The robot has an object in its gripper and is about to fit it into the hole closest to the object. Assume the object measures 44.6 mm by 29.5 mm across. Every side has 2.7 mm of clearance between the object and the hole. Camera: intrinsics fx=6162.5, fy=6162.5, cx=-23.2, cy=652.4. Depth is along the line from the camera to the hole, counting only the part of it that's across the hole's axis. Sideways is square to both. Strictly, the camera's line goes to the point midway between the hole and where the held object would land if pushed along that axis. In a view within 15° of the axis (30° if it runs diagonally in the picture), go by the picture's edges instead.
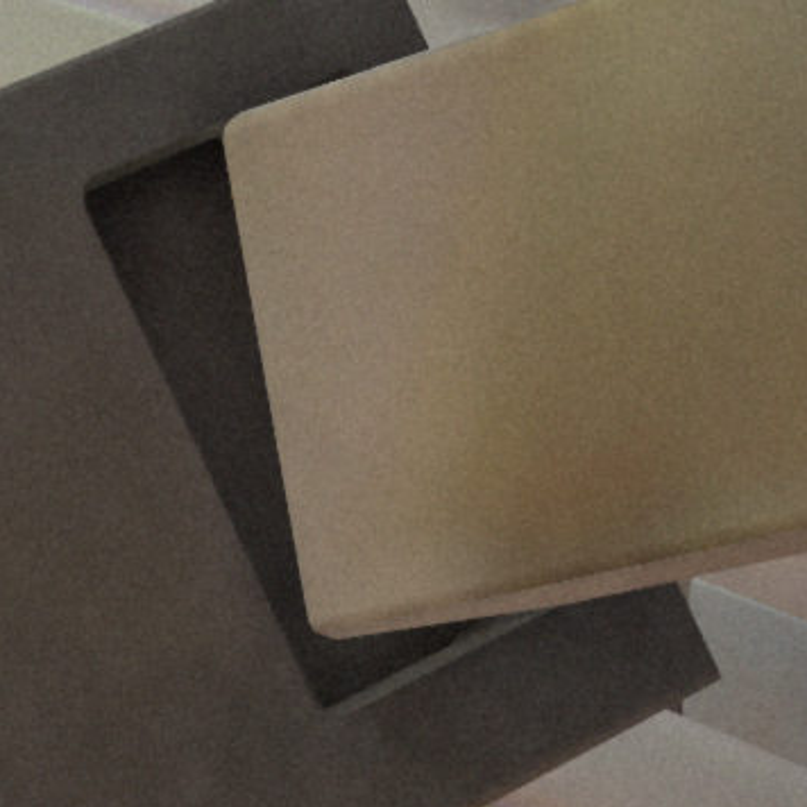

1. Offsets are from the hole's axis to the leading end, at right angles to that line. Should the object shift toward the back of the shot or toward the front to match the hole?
Toward the front
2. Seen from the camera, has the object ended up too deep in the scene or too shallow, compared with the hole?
Too deep
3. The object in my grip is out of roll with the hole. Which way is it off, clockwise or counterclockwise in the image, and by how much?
Clockwise, by 14°.
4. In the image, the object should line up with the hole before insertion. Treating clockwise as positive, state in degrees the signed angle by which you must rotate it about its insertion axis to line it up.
-14°
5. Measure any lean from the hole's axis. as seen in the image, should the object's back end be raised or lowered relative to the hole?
it should be raised.
